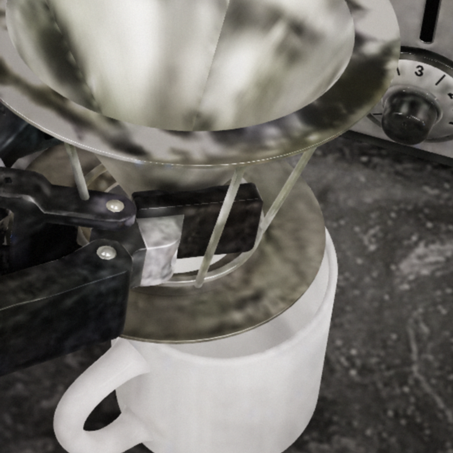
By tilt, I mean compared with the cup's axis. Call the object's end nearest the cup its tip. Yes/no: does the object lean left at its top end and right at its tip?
no
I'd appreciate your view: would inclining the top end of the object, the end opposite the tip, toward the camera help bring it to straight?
Yes
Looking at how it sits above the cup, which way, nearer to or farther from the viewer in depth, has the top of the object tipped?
Away from the viewer
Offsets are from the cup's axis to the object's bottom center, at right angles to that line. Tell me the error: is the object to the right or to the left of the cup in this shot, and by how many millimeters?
To the left, 18.0 millimeters
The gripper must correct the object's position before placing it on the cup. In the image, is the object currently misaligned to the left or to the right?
To the left
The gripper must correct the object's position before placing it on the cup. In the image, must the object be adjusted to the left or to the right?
To the right
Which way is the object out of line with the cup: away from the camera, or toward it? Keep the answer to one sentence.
It is out of line toward the camera.
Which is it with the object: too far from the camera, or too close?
Too close to the camera, 10.6 mm.
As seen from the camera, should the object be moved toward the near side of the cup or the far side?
far
